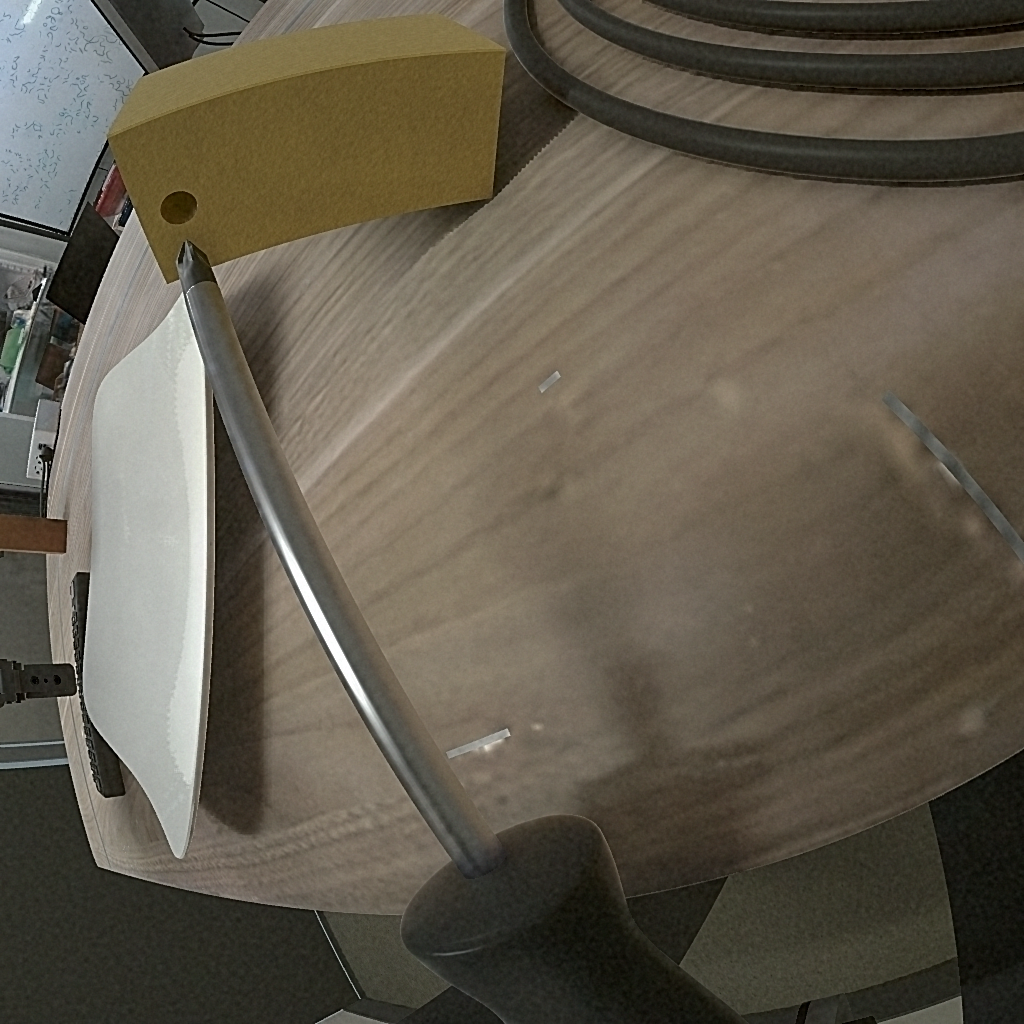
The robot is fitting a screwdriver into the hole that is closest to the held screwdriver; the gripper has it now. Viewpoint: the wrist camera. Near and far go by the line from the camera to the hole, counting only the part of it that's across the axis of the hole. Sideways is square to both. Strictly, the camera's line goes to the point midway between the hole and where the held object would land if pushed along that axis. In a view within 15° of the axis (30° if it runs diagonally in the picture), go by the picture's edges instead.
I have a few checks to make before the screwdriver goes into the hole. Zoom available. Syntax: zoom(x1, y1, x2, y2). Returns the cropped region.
zoom(70, 200, 250, 380)
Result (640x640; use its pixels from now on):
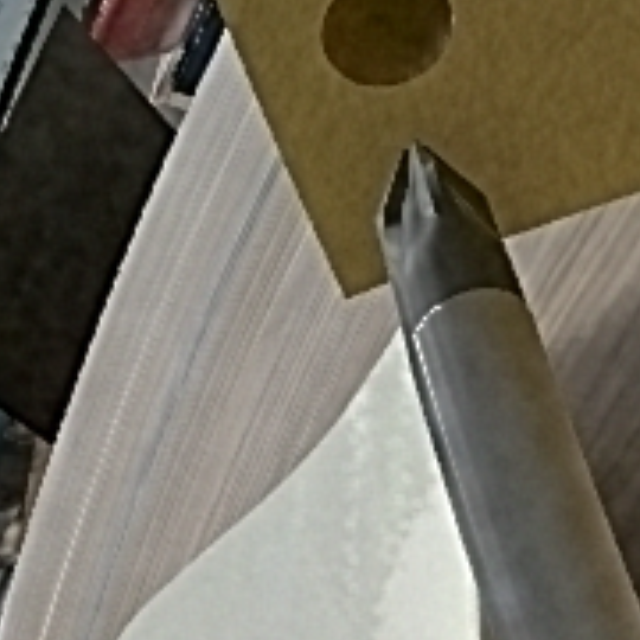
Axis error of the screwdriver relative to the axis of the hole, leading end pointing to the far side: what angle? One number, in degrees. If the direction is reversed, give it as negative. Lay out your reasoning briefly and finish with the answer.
If it were straight, the screwdriver would be seen about 31° from end-on
It's seen about 38° from end-on
Its back end leans 38 - 31 = 7° to the far side, so its leading end points to the near side
Final answer: -7
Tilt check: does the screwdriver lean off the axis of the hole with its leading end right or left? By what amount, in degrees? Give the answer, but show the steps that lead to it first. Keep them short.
Leading end at [414, 149]
20 mm back along its center line: [494, 408]
If it were straight, that would be at [407, 383]
The difference has a component of 89.4 px right
At about 21.9 px/mm, that's 89.4 / 21.9 = 4.1 mm
Its back end leans asin(4.1 / 20) = 12° that way, so its leading end points left
Final answer: left, 12°
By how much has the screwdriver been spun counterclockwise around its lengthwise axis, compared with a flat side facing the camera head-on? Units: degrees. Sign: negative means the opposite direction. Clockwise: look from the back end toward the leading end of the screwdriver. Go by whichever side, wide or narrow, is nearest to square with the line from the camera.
32
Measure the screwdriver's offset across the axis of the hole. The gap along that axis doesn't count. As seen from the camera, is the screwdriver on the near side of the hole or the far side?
far
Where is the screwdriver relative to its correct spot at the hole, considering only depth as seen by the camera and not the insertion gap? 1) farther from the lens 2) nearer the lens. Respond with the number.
1
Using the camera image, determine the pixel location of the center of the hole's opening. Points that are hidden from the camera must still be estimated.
[387, 28]
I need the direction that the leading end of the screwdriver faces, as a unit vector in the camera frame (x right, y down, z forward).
[-0.51, -0.84, 0.17]
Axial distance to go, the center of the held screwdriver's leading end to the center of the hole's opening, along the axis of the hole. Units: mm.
5.1 mm
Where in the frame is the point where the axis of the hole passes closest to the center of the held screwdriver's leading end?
[382, 74]
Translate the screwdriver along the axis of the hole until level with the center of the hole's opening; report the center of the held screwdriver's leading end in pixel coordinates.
[417, 102]
